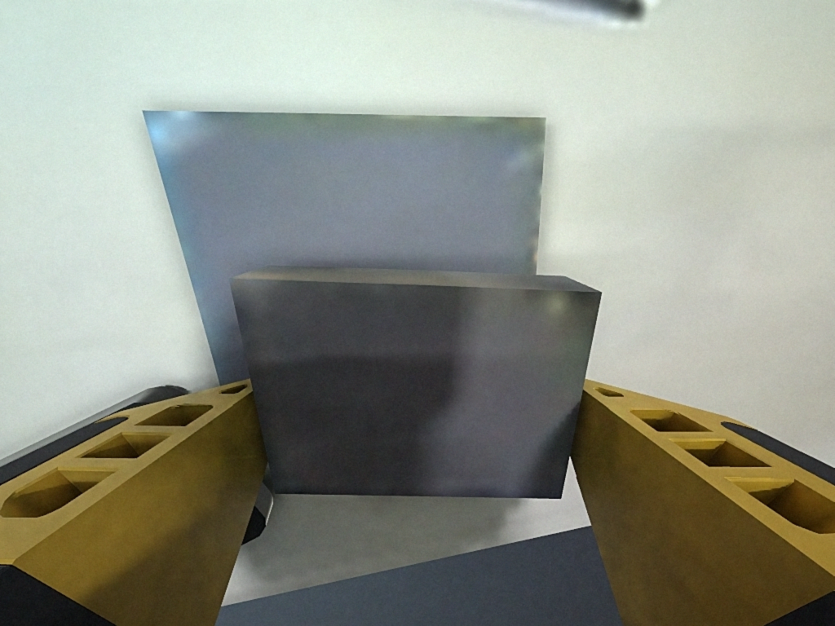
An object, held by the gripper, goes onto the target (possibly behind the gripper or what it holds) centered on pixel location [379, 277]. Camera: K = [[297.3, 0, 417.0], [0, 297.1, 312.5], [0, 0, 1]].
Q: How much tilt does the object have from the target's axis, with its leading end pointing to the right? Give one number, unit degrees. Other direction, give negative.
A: 11

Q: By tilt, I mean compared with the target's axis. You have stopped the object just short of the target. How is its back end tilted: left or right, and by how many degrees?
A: Left, 11°

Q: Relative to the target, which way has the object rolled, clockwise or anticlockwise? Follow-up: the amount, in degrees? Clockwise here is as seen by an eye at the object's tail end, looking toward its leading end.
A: 3° clockwise

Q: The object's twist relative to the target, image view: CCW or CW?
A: CW

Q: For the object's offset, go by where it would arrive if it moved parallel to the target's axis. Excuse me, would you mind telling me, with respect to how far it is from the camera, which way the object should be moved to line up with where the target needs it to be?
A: Nearer the camera

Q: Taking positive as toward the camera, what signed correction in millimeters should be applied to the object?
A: +31.5 mm

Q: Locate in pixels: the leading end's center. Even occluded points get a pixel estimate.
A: (417, 367)

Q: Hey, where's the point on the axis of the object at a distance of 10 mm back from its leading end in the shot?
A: (416, 383)

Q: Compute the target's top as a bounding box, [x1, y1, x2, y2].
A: [141, 109, 547, 426]

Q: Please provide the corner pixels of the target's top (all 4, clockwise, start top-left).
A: (141, 109), (547, 112), (530, 382), (227, 426)

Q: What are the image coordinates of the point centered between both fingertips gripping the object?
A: (417, 388)

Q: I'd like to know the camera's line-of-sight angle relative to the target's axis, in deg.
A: 9

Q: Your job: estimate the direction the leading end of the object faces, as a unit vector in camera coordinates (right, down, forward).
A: [0.01, -0.32, 0.95]

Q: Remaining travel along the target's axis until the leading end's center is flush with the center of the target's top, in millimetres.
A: Unclear when looking along the axis: about 2 to 14 mm. A side view would settle it.

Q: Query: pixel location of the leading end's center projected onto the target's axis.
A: (382, 283)

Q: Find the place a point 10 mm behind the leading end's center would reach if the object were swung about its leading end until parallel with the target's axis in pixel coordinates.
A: (422, 382)

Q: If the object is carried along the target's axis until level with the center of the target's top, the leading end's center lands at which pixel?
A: (411, 354)
